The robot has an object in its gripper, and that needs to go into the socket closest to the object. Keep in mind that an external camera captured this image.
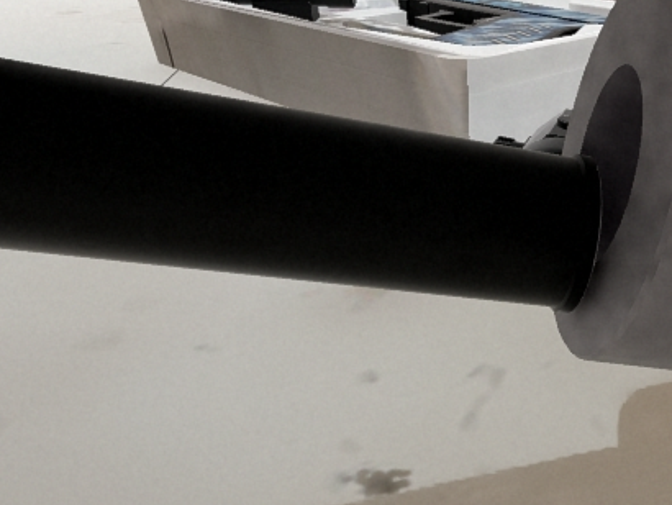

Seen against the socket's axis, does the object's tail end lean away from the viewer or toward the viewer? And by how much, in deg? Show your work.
Leading end at (578, 234)
50 mm back along its center line: (197, 181)
If it were straight, that would be at (197, 169)
The difference has a component of 1.0 px away from the viewer
At about 2.35 px/mm, that's 1.0 / 2.35 = 0.4 mm
Its tail end leans asin(0.4 / 50) = 0° that way
Answer: 0 deg
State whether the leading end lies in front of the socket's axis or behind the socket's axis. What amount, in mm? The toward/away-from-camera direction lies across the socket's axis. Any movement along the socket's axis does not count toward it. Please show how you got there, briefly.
Leading end at (578, 234), socket at (602, 166)
Gap along the axis ≈ 0.8 mm
Pushed straight in, it lands at (582, 235)
Its miss has a component of 6.8 px away from the viewer
Scale that way ≈ 1.96 px/mm
Offset = 6.8 / 1.96 = 3.5 mm
Answer: Behind, 3.5 mm
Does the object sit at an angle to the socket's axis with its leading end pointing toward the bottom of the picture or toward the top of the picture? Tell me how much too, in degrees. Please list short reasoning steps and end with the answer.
Leading end at (578, 234)
50 mm back along its center line: (197, 181)
If it were straight, that would be at (197, 169)
The difference has a component of 12.7 px toward the bottom of the picture
At about 7.99 px/mm, that's 12.7 / 7.99 = 1.6 mm
Its tail end leans asin(1.6 / 50) = 2° that way, so its leading end points toward the top of the picture
Answer: Up, 2 deg
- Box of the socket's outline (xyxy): [572, 64, 642, 264]
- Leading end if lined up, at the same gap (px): (597, 165)
